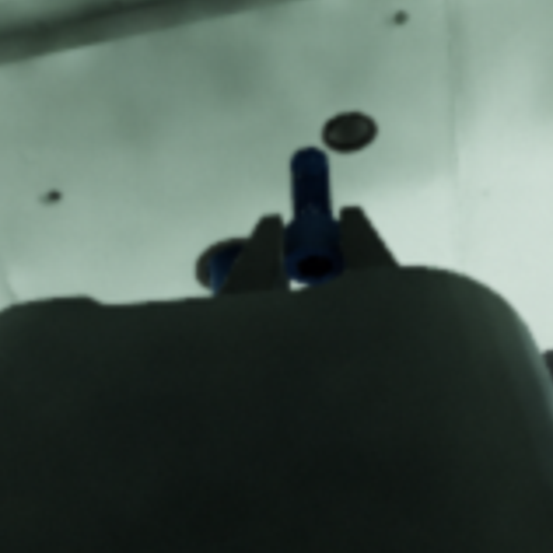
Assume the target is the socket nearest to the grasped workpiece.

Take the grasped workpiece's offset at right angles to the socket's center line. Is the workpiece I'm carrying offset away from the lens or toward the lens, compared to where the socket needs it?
It's offset toward the lens.
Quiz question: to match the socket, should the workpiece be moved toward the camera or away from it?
Away from it
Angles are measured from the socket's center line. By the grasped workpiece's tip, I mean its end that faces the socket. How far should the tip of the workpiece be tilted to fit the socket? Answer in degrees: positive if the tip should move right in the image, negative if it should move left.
-7°
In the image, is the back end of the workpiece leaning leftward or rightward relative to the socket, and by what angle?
Leftward, 7°
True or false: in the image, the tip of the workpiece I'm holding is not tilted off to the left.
True
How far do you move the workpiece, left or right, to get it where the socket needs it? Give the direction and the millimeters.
10.0 mm right
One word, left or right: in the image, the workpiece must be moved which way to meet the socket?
right
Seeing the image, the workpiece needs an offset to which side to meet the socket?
The right
